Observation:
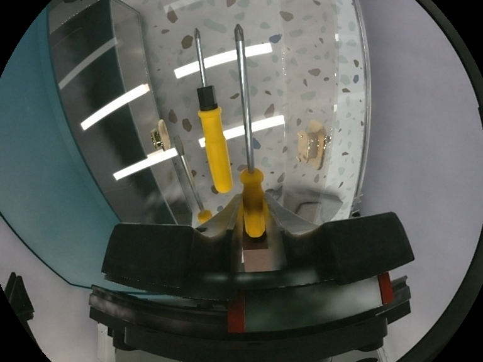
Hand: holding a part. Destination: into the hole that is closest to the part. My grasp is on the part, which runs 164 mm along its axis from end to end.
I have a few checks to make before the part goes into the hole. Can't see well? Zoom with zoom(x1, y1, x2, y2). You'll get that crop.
zoom(220, 160, 320, 260)
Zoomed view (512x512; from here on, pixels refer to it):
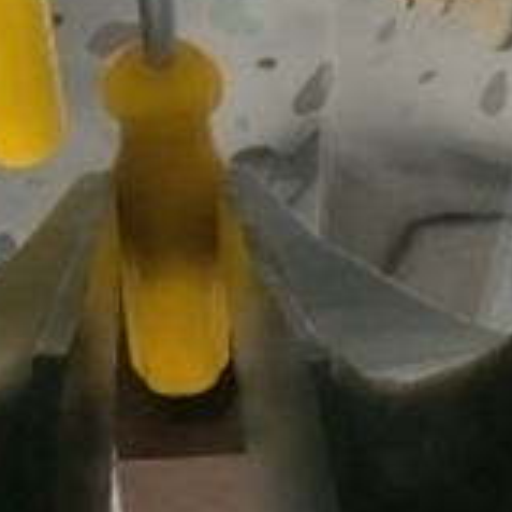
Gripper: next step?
Shift the part 0.002 m right and 0.002 m to the near side. Then push it straight in.
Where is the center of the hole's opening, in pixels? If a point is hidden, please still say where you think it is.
[190, 385]
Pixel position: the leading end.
[180, 362]
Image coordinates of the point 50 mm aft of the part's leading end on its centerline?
[167, 159]
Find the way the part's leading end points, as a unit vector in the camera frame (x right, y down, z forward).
[0.09, 0.80, 0.60]
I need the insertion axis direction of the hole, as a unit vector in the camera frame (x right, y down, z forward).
[0.07, 0.80, 0.59]
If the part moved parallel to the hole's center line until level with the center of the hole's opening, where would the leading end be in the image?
[181, 377]
